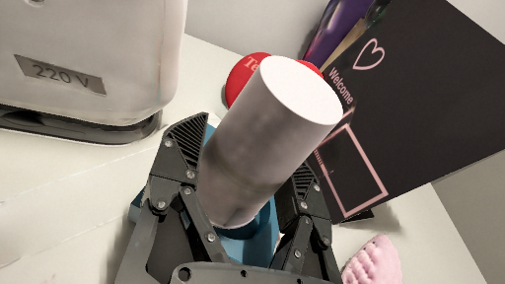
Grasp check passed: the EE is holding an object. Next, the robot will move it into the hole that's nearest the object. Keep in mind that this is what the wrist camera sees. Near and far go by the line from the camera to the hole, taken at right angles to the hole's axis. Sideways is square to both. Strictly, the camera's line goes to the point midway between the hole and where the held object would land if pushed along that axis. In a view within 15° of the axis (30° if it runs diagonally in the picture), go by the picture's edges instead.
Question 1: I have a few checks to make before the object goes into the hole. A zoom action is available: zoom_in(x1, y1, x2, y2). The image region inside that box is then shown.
zoom_in(100, 20, 350, 270)
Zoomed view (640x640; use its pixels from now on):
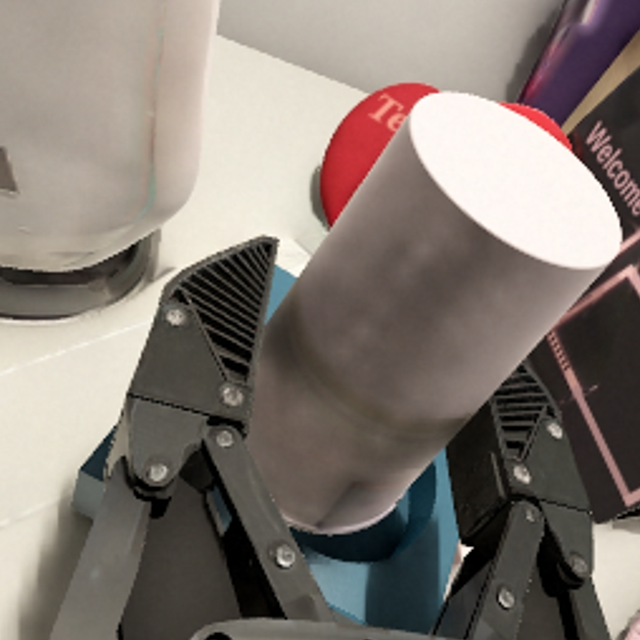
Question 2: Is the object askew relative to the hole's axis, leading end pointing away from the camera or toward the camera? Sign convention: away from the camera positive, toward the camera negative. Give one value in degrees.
-1
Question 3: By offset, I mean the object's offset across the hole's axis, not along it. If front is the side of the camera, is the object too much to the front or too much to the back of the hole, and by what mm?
Too much to the front, 12 mm.
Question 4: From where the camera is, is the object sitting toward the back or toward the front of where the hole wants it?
front
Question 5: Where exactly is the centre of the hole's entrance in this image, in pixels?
(350, 459)
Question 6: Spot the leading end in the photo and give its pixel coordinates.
(318, 429)
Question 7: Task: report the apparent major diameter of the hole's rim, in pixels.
201 px
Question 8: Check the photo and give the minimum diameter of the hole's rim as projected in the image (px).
169 px
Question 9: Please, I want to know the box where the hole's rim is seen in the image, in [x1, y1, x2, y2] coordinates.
[255, 373, 436, 562]
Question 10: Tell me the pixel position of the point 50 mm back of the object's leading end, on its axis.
(380, 349)
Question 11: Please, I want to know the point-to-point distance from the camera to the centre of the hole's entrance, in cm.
24.3 cm
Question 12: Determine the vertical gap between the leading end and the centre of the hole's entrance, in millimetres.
19 mm
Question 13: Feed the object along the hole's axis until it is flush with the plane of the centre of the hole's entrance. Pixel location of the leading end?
(300, 451)
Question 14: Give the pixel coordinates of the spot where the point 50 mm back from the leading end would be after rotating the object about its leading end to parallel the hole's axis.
(379, 353)
